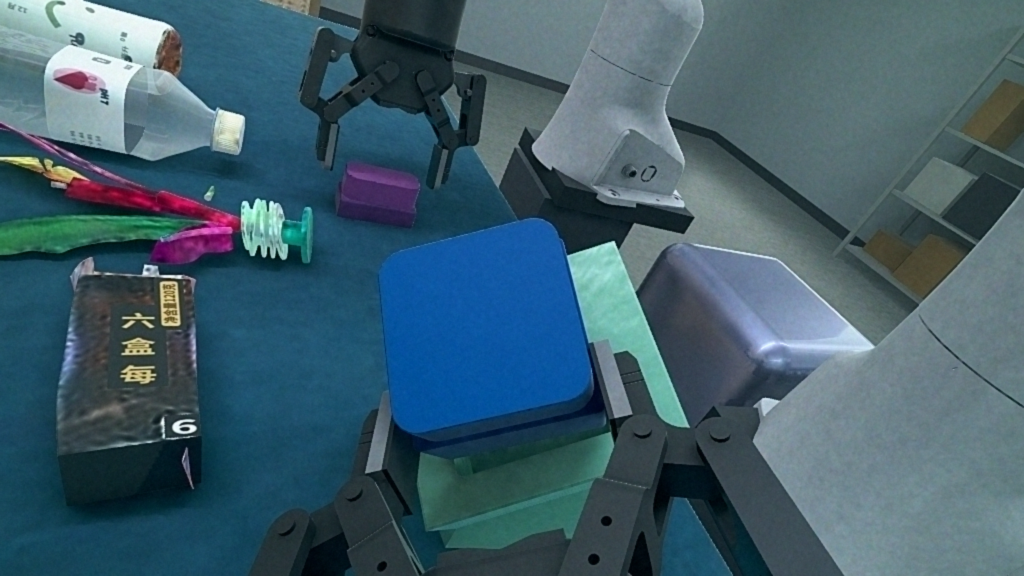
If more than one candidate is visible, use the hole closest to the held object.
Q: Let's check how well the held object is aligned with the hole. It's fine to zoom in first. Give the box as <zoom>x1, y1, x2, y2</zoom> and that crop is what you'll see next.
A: <zoom>330, 186, 720, 576</zoom>
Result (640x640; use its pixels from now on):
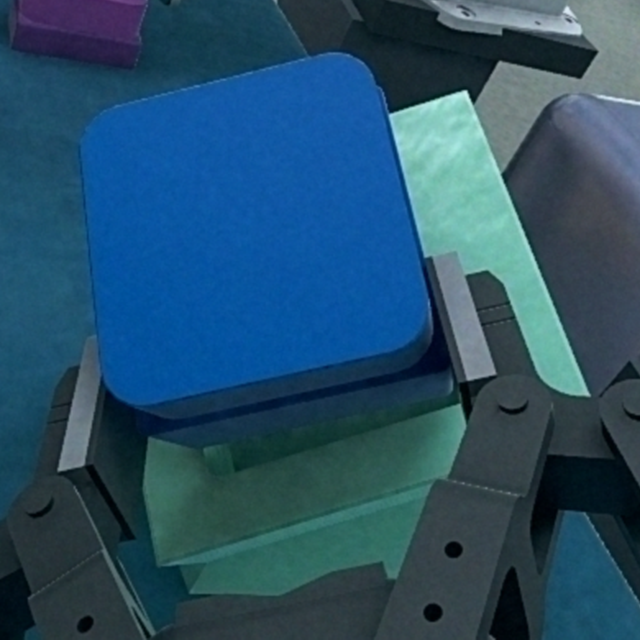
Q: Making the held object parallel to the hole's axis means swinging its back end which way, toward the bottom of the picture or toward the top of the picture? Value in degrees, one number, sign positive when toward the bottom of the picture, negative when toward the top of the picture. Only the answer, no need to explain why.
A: -1.1
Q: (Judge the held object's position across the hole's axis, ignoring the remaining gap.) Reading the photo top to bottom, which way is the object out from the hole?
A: Toward the top
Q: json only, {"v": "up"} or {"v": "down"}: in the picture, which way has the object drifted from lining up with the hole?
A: {"v": "up"}
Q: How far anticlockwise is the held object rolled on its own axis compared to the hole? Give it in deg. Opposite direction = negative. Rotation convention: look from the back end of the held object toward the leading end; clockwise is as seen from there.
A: -4.9
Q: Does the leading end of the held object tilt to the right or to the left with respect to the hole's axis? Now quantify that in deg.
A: 0.9° right
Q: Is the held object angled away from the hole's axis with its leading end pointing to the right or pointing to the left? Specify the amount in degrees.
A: 0.9° right
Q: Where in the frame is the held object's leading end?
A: [295, 292]
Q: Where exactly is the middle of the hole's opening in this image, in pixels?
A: [304, 310]
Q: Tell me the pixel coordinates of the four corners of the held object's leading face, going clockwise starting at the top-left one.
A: [157, 203], [393, 146], [454, 394], [189, 451]
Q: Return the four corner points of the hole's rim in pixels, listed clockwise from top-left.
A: [155, 231], [389, 157], [473, 399], [210, 480]
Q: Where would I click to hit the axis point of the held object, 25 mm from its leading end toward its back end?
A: [276, 266]
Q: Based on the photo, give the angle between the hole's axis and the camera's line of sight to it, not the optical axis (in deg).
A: 15.9
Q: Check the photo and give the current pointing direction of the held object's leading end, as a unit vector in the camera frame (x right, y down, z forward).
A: [0.17, 0.36, 0.92]
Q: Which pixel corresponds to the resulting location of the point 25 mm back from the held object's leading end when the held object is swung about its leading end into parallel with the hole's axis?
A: [278, 264]
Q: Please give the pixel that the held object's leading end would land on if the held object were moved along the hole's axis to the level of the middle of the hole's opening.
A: [299, 298]
